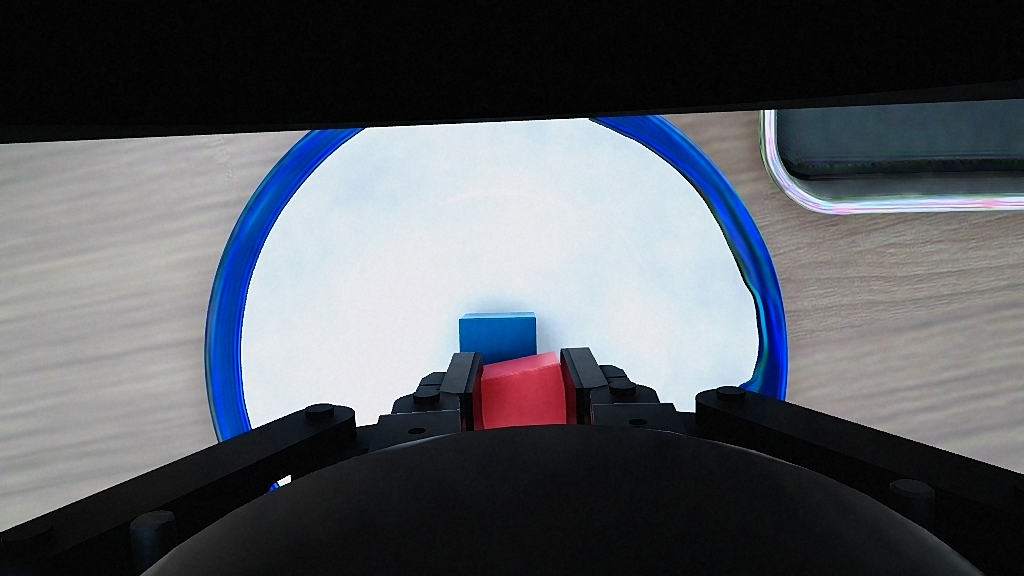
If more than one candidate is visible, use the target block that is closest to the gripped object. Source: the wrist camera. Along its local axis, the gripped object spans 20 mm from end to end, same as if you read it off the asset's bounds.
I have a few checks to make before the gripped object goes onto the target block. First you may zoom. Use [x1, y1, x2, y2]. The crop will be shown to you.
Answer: [400, 250, 650, 500]
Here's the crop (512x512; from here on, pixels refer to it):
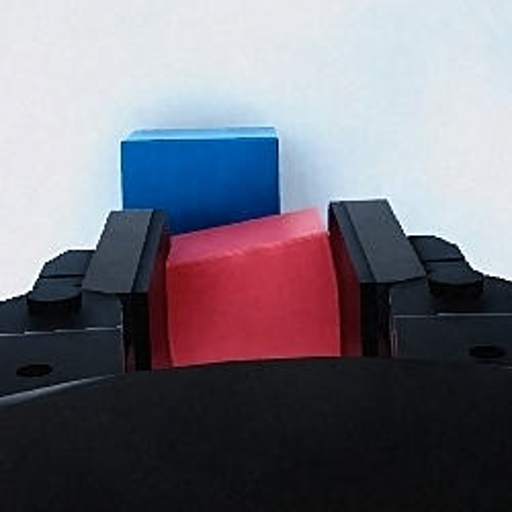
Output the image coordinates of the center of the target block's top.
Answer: (201, 218)
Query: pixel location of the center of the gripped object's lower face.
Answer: (256, 297)
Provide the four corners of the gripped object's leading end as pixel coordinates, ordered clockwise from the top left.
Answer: (162, 237), (318, 205), (350, 357), (194, 388)
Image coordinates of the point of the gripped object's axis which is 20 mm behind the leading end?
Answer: (257, 334)
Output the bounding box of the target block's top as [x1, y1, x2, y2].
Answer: [118, 136, 283, 299]
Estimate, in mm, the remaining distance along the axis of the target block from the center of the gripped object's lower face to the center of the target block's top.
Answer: Can't tell exactly from nearly end-on: probably 0 to 18 mm. A side view would settle it.
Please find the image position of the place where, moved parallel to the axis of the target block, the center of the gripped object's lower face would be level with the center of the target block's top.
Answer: (256, 296)
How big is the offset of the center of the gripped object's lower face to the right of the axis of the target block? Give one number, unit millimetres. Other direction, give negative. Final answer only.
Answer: +7
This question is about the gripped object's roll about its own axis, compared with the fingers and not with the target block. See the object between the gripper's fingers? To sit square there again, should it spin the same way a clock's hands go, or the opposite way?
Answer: It should spin the same way as a clock's hands, by 9°.
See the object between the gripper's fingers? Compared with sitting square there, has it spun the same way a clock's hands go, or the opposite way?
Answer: It has spun the opposite way to a clock's hands, by 9°.
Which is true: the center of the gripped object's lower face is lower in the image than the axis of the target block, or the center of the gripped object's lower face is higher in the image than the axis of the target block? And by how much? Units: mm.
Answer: Lower, 10 mm
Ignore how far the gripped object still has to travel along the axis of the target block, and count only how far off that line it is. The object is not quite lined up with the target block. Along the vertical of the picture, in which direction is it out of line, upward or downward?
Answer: Downward
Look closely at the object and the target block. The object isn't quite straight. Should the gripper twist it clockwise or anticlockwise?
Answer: clockwise
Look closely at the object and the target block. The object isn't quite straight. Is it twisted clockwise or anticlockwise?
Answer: anticlockwise
